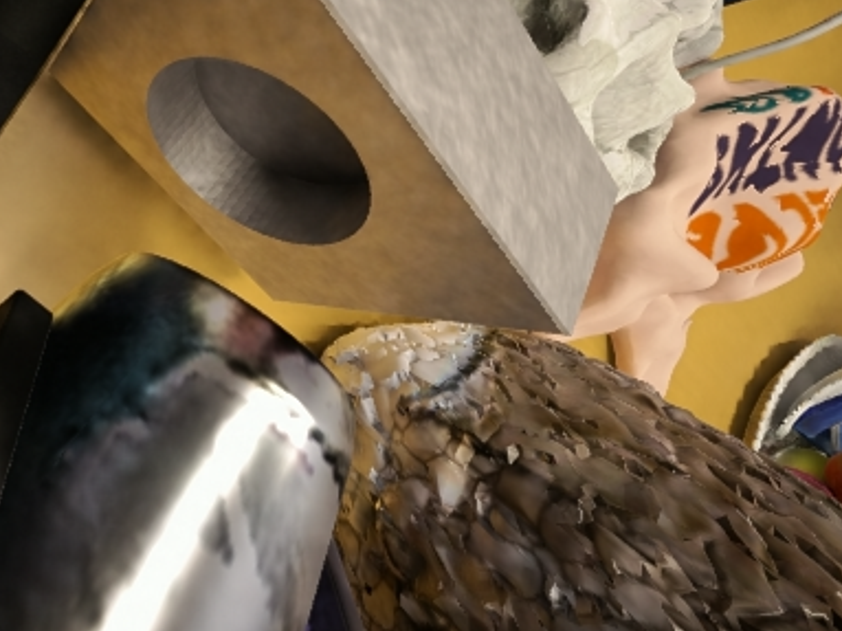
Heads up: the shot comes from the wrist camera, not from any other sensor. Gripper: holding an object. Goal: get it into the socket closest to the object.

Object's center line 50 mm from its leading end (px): (78, 561)
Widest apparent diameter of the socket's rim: 256 px
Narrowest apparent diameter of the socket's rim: 143 px
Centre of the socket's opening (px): (245, 163)

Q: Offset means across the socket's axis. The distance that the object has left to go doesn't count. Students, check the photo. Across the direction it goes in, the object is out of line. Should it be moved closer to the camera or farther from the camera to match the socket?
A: Farther
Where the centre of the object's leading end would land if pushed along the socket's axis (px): (324, 185)

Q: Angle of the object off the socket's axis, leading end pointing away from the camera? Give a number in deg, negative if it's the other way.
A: -1

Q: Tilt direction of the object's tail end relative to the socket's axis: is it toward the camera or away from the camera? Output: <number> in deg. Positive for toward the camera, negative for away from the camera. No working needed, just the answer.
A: -1
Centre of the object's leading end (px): (228, 332)
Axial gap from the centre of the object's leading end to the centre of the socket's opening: 45 mm
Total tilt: 1°
